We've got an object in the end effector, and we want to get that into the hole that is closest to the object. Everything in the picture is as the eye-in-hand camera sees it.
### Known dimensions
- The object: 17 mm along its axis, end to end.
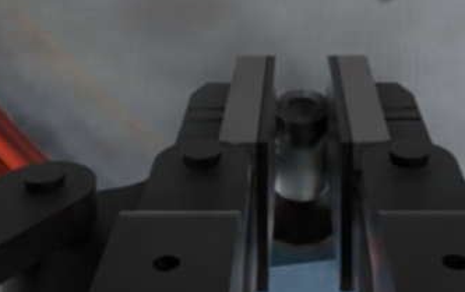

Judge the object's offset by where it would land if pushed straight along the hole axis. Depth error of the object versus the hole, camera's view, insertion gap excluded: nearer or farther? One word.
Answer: farther

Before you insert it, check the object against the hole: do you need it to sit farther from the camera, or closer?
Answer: Closer

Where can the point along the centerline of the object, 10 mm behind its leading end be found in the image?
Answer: [301, 140]

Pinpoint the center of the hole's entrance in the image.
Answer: [300, 216]

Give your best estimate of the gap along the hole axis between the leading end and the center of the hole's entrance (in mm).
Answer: 2

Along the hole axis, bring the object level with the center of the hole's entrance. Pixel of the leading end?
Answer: [301, 195]

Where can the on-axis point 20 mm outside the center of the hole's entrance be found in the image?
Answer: [300, 117]

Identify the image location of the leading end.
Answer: [301, 187]
